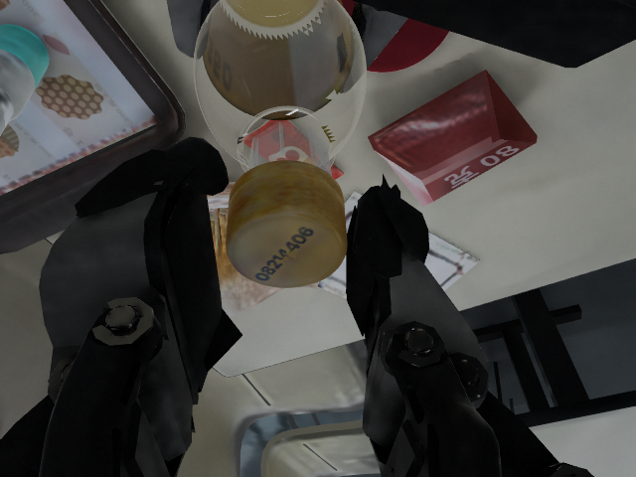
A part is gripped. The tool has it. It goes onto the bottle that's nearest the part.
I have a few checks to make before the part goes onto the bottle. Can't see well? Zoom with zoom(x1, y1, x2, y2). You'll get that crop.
zoom(200, 50, 430, 280)
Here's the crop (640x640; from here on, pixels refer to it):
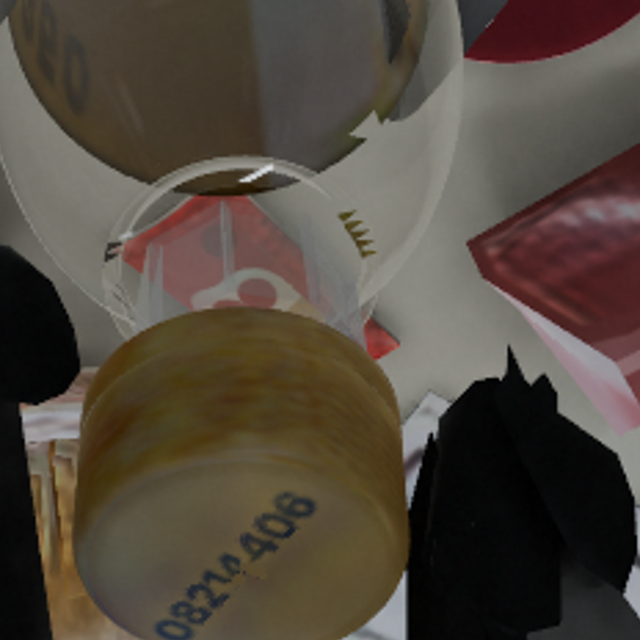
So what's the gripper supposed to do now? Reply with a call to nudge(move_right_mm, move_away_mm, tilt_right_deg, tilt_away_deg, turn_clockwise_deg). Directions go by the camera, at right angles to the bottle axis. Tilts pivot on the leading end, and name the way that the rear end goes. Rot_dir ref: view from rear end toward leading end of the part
nudge(1.2, 5.2, 2, -2, 0)
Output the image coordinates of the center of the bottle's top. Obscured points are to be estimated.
(251, 373)
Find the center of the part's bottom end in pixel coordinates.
(241, 426)
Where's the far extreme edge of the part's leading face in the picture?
(249, 531)
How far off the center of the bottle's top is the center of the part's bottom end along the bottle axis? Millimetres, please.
13.6 mm
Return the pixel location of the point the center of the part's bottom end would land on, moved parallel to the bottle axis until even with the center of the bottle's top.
(236, 333)
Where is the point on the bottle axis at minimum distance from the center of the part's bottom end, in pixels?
(257, 466)
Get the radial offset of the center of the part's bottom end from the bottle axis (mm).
5.3
